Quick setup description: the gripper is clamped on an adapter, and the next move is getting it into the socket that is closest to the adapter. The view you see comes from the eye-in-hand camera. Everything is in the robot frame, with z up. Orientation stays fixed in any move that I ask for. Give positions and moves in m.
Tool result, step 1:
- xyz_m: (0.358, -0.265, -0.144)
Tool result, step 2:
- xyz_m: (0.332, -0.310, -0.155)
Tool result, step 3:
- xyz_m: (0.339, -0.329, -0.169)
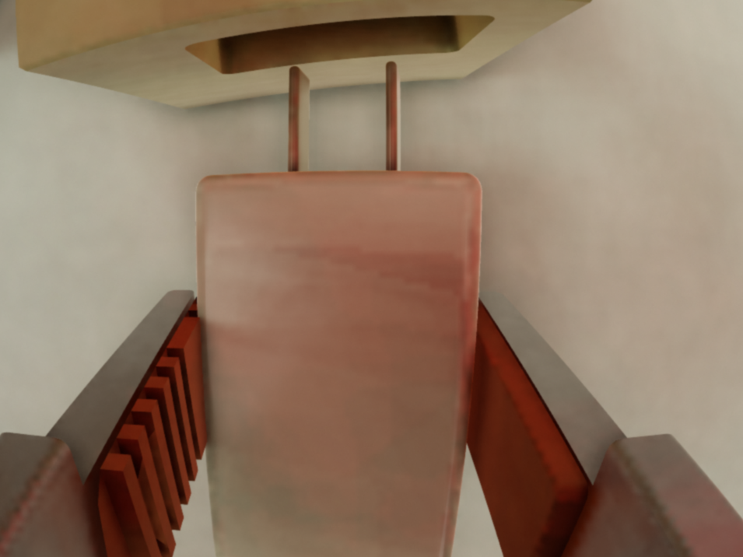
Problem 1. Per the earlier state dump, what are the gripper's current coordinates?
(0.339, -0.329, -0.169)
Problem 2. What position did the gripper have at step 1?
(0.358, -0.265, -0.144)
